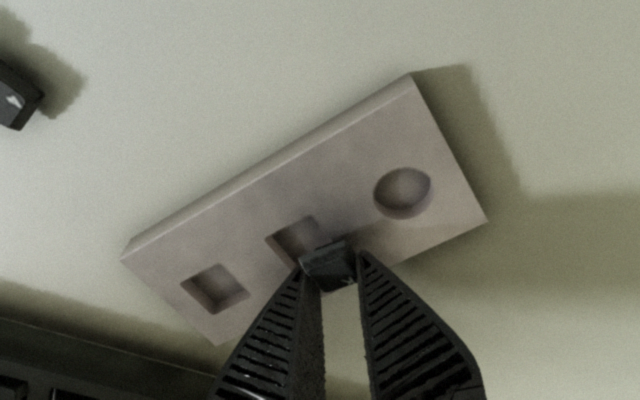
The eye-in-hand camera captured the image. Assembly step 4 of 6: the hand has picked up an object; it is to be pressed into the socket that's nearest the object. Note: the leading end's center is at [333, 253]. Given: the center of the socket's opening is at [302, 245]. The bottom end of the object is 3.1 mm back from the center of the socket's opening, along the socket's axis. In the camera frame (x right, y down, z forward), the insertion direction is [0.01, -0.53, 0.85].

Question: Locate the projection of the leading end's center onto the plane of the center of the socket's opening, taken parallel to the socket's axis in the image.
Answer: [333, 247]
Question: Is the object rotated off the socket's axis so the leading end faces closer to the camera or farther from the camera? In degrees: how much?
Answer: closer, 8 deg
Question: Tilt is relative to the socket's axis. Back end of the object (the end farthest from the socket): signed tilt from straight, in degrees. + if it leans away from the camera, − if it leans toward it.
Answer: 8°
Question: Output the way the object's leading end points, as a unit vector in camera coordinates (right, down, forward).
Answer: [0.01, -0.64, 0.77]
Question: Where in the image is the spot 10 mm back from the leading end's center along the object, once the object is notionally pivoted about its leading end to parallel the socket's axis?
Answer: [334, 272]
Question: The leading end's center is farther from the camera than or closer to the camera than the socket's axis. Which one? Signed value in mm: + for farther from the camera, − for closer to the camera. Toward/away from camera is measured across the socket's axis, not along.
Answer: 0.4
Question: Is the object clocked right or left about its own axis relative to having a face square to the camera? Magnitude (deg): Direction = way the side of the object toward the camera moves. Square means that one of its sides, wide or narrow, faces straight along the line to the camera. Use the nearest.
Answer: left, 27 deg
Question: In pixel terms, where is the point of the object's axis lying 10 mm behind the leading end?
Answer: [333, 276]
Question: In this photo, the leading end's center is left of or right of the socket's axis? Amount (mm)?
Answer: right, 10.8 mm
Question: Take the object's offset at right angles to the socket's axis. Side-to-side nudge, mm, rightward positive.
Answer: -10.8 mm
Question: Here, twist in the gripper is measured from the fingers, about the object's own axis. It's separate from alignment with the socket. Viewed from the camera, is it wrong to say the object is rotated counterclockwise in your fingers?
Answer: No
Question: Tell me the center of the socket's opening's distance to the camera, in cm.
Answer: 15.1 cm
